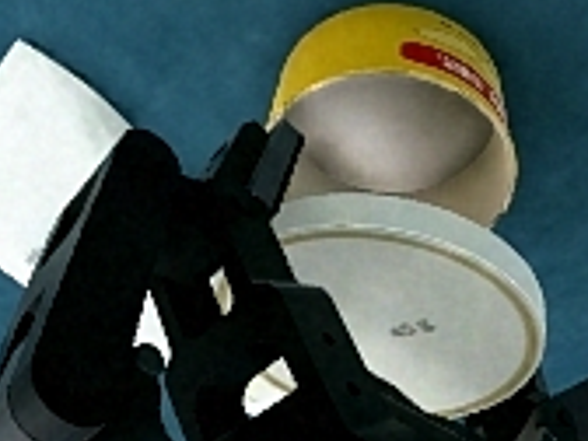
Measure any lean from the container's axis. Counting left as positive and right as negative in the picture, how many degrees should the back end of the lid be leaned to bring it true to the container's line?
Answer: -6°

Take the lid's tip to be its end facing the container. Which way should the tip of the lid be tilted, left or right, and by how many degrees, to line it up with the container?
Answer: Left, 6 degrees

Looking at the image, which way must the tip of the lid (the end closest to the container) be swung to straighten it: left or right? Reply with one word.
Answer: left

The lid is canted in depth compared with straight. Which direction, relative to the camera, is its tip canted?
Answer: Toward the camera
